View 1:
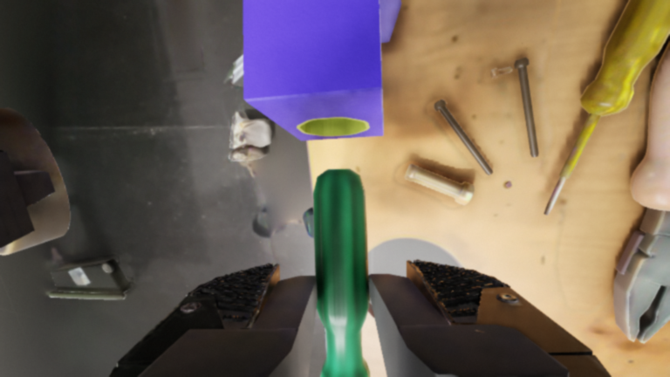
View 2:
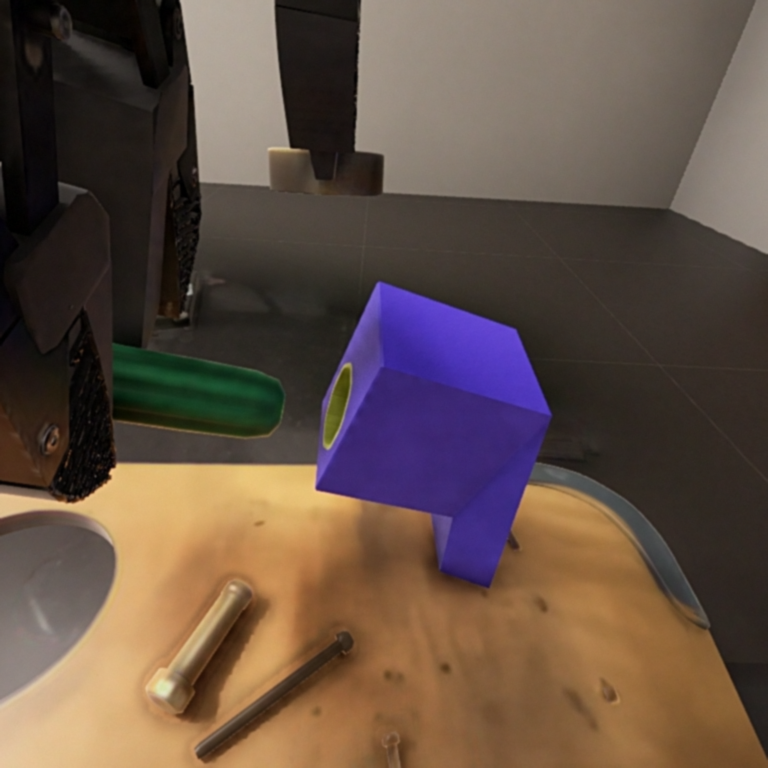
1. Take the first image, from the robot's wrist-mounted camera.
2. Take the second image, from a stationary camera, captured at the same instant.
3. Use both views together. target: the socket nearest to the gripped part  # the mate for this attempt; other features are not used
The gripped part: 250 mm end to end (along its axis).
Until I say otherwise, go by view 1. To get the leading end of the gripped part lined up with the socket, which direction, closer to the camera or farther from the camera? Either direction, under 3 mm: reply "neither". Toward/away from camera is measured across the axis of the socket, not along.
Closer
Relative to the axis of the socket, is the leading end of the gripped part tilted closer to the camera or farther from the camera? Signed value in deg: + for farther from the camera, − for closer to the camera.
-8
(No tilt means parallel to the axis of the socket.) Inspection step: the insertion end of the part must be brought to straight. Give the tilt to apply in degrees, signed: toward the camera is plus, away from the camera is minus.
-8°
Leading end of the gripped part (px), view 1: (338, 169)
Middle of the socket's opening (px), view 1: (333, 127)
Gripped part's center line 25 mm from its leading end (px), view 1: (340, 225)
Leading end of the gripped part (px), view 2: (282, 409)
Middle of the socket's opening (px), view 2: (336, 405)
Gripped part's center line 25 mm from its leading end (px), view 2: (204, 396)
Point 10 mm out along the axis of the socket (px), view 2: (307, 398)
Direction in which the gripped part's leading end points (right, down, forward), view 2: [0.97, 0.17, 0.19]
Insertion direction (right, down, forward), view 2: [0.92, 0.26, 0.29]
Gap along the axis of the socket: 1.63 cm
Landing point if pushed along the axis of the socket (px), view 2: (329, 420)
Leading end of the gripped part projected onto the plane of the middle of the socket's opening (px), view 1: (337, 132)
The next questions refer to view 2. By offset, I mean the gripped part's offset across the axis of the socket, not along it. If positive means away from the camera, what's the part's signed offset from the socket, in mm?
+5.1 mm
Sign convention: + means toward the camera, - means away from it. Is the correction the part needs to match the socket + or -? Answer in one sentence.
The correction is +.
